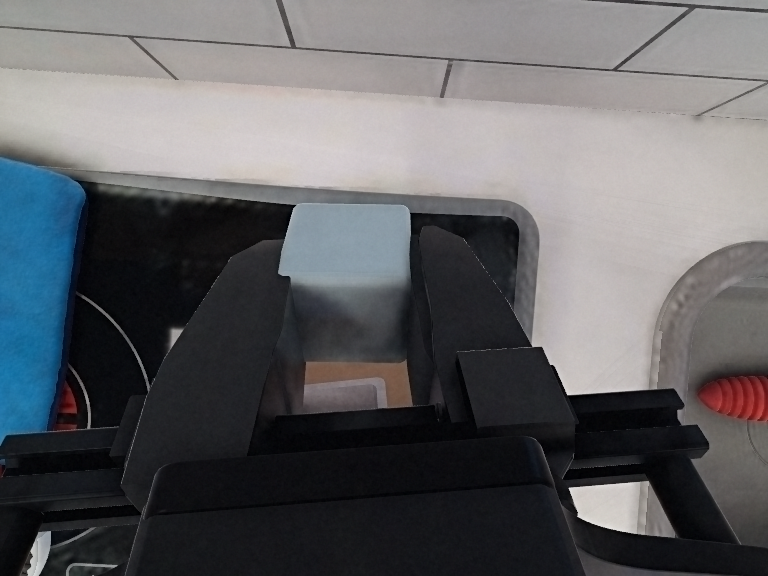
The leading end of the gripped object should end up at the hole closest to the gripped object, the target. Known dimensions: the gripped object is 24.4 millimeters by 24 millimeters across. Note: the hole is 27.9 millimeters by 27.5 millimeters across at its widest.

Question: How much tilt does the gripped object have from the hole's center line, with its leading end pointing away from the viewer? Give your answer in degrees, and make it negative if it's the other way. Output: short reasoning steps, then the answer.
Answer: Leading end at (352, 322)
20 mm back along its center line: (348, 254)
If it were straight, that would be at (341, 243)
The difference has a component of 9.9 px toward the viewer
At about 2.31 px/mm, that's 9.9 / 2.31 = 4.3 mm
Its rear end leans asin(4.3 / 20) = 12° that way, so its leading end points away from the viewer
Answer: 12
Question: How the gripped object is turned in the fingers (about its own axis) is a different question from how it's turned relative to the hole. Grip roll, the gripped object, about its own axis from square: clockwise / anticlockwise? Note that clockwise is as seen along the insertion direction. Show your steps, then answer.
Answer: Across its leading end, its midline runs from (298, 321) to (406, 323)
Square in the fingers, that would run from (298, 326) to (405, 319)
So it's rolled about 6° clockwise
Answer: clockwise
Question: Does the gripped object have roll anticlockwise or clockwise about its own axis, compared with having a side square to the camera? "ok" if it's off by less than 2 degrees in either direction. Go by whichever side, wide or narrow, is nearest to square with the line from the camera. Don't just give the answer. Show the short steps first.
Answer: Across its leading end, its midline runs from (298, 321) to (406, 323)
Square to the camera, that would run from (298, 326) to (405, 319)
So it's rolled about 7° clockwise
Answer: clockwise
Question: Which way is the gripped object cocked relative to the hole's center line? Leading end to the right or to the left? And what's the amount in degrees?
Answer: left, 2 degrees
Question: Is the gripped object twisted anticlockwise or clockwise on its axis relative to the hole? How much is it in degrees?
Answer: clockwise, 5 degrees
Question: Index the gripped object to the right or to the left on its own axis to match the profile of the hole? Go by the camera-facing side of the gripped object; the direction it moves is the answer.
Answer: right
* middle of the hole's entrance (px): (324, 426)
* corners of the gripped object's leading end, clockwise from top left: (306, 285), (405, 286), (406, 367), (290, 364)
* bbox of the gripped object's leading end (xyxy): [290, 285, 406, 367]
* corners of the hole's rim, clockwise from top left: (277, 393), (376, 383), (382, 465), (263, 477)
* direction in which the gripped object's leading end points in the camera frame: [0.00, 0.72, 0.69]
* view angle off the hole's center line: 43 degrees
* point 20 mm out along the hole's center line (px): (312, 367)
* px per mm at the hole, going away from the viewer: 2.9
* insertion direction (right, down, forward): [0.08, 0.84, 0.53]
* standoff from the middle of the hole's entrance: 31.4 mm
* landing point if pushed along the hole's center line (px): (366, 420)
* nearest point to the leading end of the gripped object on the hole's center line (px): (304, 328)
